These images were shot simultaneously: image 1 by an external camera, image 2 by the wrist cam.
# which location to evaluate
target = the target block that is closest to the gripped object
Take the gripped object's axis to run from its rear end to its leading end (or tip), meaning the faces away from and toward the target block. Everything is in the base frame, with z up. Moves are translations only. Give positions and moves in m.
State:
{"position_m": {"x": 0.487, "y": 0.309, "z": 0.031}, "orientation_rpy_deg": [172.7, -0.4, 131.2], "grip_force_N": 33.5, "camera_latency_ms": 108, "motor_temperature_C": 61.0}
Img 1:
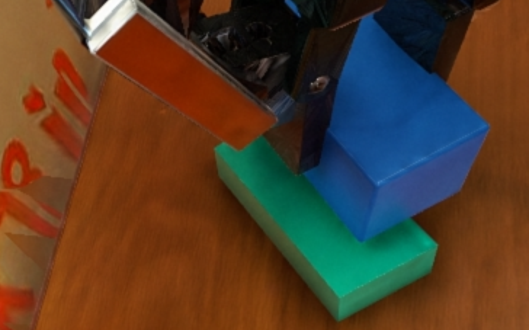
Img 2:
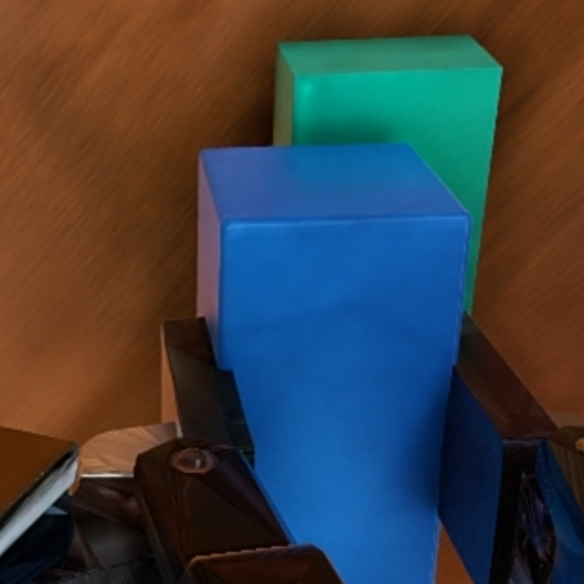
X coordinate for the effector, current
0.487 m

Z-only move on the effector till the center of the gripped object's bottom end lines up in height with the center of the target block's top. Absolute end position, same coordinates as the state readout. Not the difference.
{"x": 0.487, "y": 0.309, "z": 0.026}
